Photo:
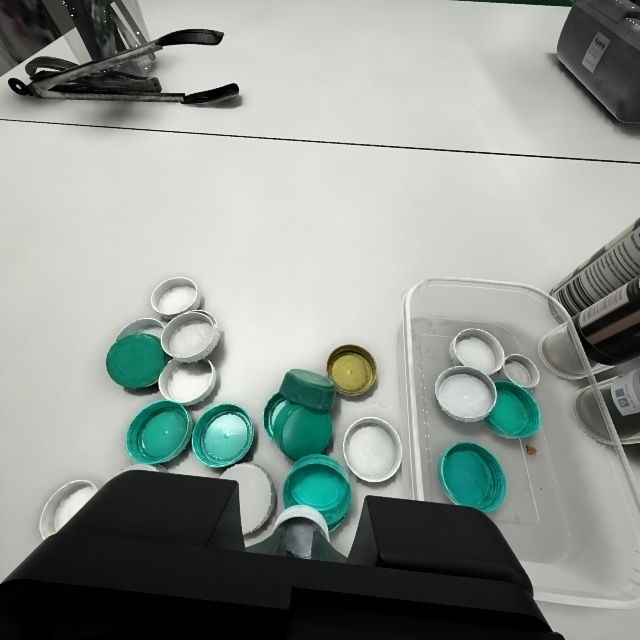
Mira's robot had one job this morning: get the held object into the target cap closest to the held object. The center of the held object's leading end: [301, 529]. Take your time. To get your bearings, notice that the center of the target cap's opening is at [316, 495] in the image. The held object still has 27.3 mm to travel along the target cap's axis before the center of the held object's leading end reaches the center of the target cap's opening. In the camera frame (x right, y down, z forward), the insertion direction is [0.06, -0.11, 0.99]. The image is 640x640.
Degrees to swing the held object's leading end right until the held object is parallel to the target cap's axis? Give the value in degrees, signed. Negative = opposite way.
0

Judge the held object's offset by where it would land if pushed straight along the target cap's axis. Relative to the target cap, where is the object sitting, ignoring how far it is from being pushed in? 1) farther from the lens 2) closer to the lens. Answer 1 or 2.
2

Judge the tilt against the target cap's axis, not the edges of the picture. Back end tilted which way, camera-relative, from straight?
Toward the camera.

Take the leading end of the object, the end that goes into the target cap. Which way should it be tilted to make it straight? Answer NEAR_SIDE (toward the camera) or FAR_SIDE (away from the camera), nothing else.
NEAR_SIDE
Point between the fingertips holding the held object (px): [301, 537]
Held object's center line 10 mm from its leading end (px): [299, 545]
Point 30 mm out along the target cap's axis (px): [312, 541]
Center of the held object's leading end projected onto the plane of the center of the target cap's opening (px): [307, 490]
